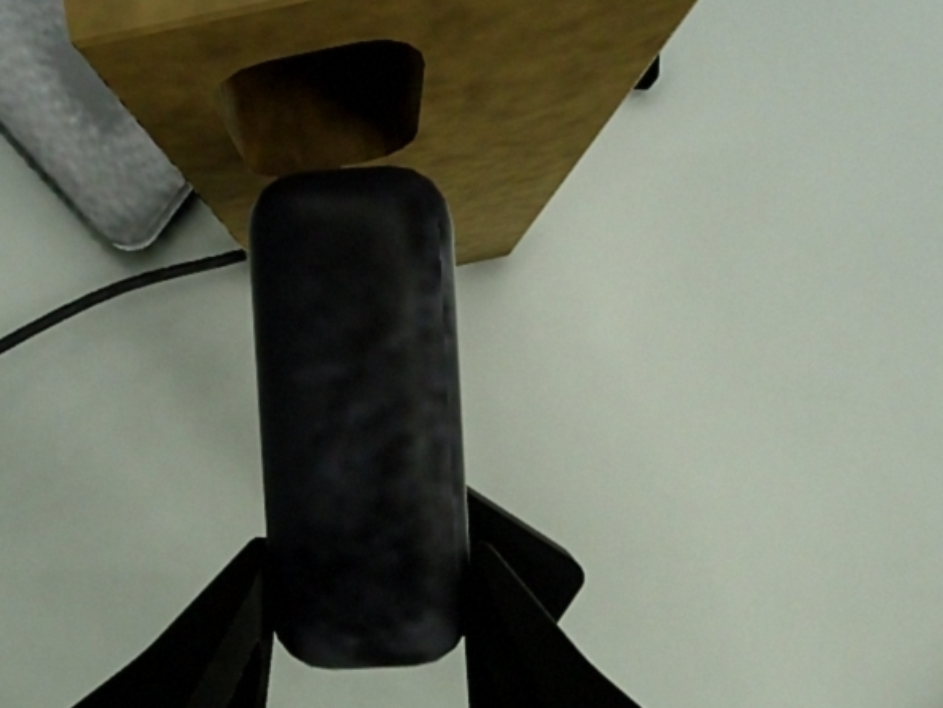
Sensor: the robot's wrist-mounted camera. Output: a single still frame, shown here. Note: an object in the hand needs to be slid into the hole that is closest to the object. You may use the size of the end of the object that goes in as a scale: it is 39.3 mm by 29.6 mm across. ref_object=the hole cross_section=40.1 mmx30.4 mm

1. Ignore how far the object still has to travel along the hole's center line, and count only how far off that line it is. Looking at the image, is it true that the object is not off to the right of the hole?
No

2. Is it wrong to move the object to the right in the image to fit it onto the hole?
Yes

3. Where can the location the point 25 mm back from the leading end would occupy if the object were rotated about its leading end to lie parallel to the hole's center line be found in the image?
(382, 338)

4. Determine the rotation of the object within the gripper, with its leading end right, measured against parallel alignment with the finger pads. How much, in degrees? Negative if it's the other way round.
-4

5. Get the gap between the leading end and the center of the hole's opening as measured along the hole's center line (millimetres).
10.5

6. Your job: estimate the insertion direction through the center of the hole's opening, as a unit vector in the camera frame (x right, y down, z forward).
[-0.20, -0.98, 0.09]

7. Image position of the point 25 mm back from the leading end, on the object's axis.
(358, 343)

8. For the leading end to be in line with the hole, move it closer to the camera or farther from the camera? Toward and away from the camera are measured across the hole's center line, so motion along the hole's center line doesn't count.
Closer

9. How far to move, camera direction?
1.8 mm toward the camera.

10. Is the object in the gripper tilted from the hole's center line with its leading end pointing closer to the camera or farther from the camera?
Closer

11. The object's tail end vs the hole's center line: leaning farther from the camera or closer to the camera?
Farther

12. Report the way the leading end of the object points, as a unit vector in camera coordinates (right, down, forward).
[-0.05, -1.00, -0.04]

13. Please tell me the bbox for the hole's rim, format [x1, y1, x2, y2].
[214, 41, 424, 176]

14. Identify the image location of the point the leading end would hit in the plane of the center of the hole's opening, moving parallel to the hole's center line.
(337, 123)

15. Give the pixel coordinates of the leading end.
(350, 185)
